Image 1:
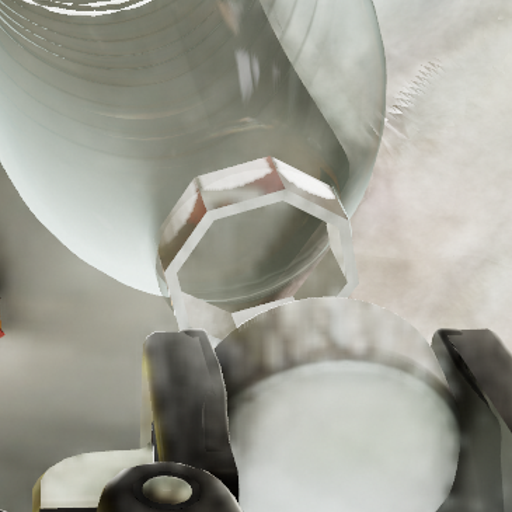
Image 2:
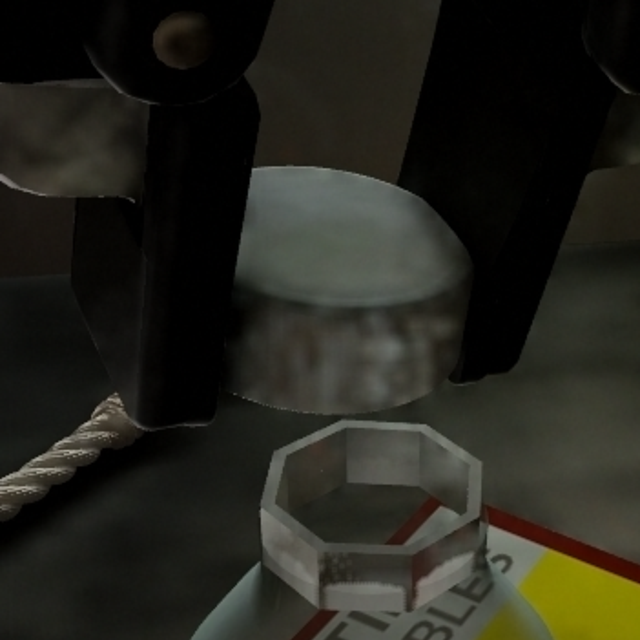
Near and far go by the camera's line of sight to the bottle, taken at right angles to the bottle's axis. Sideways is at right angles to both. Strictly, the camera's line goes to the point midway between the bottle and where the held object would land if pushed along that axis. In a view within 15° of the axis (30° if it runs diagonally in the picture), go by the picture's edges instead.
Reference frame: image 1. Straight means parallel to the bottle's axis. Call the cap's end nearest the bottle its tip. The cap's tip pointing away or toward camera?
away
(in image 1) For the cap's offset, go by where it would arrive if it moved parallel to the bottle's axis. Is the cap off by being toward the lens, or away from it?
Away from the lens, 8.0 mm.
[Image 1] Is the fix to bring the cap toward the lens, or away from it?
Toward the lens, 8.0 mm.
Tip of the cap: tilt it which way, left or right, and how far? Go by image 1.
3° to the left
